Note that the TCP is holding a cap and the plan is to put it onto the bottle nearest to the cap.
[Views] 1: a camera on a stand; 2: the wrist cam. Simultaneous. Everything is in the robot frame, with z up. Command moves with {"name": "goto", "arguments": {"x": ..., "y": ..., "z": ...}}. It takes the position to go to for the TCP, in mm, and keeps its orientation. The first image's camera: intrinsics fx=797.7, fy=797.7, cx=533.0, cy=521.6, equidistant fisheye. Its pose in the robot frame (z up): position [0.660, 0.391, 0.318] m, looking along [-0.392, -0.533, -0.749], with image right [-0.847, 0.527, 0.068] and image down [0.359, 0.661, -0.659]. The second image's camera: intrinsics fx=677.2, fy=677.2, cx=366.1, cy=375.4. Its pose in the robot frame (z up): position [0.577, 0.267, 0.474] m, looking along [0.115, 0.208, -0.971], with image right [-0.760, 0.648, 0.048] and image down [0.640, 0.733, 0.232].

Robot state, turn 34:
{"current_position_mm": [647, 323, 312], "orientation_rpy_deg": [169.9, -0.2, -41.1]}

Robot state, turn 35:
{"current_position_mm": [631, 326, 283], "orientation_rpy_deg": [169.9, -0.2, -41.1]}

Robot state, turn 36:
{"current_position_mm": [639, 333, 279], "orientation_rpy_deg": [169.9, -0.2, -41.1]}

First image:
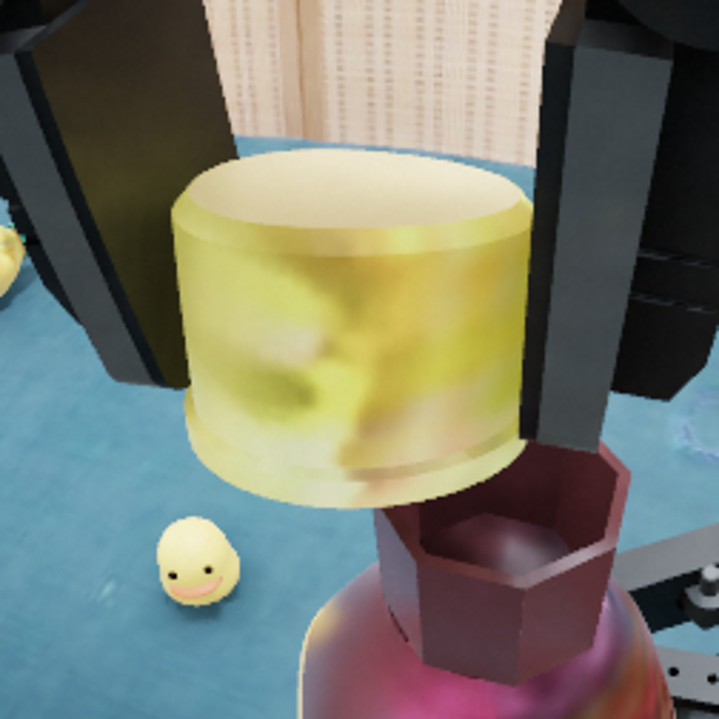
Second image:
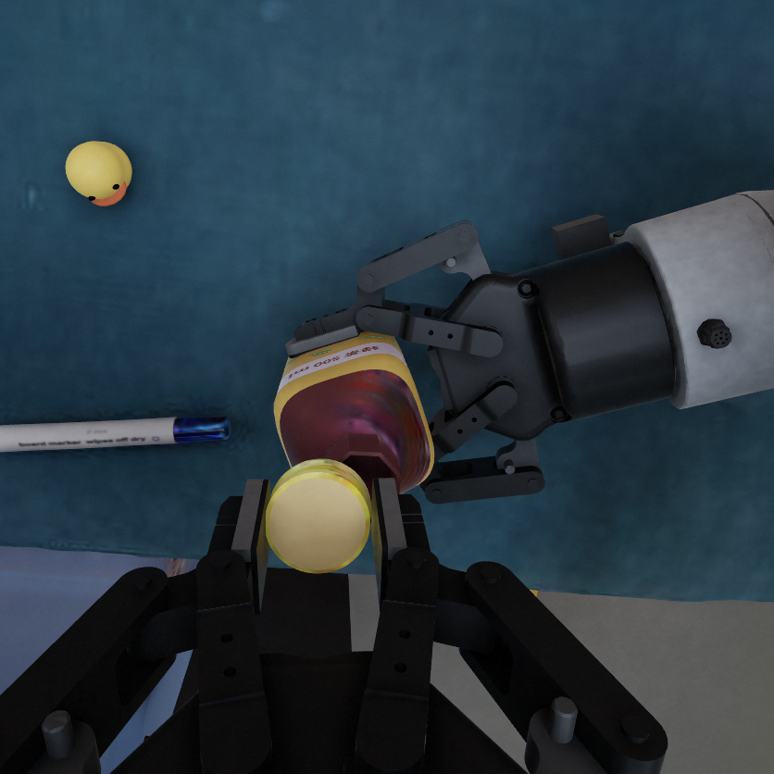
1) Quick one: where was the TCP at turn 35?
[631, 326, 283]
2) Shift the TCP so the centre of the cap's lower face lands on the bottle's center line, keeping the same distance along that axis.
{"name": "goto", "arguments": {"x": 626, "y": 340, "z": 279}}
